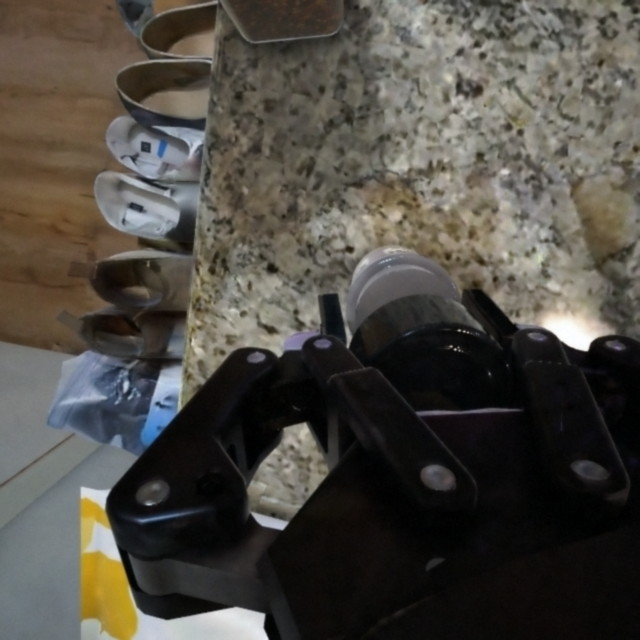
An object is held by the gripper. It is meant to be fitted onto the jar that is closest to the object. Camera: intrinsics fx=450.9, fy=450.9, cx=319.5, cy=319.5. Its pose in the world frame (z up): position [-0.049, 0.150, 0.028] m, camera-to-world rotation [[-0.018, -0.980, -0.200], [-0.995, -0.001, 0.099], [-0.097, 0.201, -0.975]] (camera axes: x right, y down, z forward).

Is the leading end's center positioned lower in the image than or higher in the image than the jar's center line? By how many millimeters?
Lower, 7 mm
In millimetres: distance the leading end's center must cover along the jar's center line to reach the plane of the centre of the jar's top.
Can't tell exactly from nearly end-on: roughly 21 to 39 mm. A look from the side would help.
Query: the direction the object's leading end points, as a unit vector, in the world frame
[0.22, 0.14, -0.97]
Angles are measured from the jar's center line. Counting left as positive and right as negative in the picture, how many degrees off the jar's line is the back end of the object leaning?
-8°
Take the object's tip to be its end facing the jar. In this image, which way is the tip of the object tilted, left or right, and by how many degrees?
Left, 8 degrees
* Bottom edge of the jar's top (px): (405, 372)
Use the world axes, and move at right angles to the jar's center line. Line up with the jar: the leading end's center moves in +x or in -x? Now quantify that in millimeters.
+x, 7 mm
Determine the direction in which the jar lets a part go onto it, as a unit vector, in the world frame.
[0.00, 0.00, -1.00]
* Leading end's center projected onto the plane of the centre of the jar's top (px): (408, 340)
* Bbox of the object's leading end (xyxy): [346, 293, 485, 417]
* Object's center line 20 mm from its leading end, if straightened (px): (424, 380)
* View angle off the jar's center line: 13 degrees
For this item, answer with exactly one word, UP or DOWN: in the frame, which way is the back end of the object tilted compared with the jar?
DOWN
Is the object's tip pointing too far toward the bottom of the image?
No
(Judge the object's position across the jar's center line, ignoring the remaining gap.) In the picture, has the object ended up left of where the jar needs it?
No
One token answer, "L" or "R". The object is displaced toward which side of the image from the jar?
R
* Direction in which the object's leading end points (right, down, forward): [-0.05, -0.41, 0.91]
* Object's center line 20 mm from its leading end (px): (433, 394)
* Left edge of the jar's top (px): (354, 320)
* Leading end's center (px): (416, 359)
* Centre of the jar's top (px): (407, 321)
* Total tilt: 15 degrees
